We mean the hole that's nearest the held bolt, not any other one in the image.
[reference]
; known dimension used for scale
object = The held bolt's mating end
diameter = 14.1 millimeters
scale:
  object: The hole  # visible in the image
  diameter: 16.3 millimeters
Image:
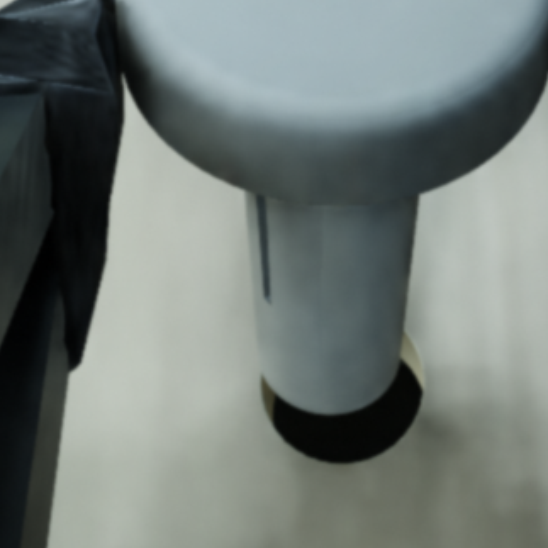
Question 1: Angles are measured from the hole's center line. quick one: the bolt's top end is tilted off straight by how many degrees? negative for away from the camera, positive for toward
-13°
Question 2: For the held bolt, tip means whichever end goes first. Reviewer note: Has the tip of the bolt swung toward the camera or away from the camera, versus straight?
The tip has swung 13° toward the camera.
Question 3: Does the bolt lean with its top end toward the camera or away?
away
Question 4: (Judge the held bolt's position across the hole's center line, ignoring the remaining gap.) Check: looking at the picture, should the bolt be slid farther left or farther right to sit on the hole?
Farther right
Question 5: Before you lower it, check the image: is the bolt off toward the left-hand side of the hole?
Yes
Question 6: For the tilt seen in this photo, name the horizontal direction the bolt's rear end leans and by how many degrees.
Right, 8°
